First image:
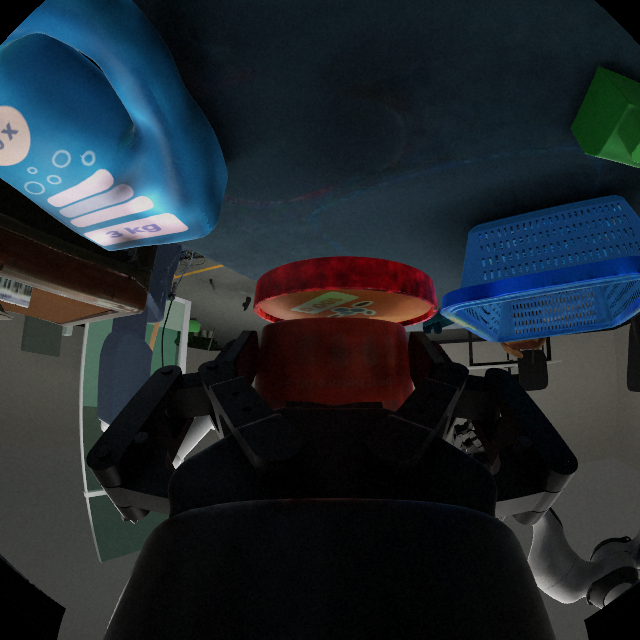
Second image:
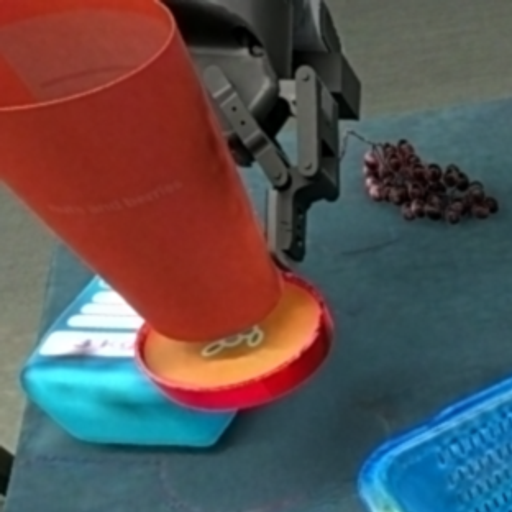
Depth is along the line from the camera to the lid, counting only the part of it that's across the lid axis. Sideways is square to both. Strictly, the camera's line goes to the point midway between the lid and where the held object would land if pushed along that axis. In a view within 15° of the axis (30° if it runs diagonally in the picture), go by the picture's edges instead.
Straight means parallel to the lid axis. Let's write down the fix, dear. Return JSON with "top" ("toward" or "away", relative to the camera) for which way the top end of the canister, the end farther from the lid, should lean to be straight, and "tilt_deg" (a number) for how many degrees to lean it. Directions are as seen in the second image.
{"top": "away", "tilt_deg": 2.0}

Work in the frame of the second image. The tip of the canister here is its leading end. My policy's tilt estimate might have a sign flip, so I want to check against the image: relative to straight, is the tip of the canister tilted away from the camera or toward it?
The tip is tilted away from the camera.

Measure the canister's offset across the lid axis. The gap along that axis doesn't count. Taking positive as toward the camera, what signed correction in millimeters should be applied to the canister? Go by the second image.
+13.2 mm
